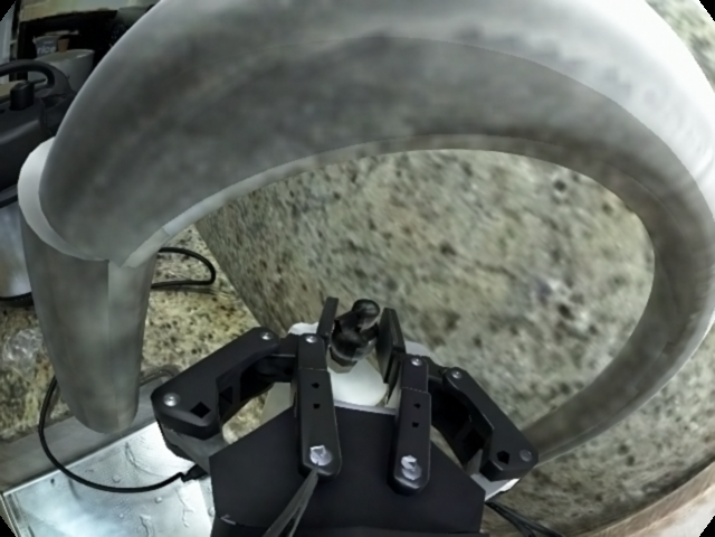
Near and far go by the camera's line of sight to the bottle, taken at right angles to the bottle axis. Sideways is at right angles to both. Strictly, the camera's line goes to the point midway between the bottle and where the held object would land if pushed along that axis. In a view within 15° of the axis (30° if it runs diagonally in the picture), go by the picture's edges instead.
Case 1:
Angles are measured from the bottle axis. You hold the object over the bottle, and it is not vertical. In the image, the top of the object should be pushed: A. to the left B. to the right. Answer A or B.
B
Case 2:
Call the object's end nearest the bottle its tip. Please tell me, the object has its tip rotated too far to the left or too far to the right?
Too far to the right.
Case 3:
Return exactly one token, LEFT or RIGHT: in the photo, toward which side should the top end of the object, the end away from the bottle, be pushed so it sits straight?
RIGHT
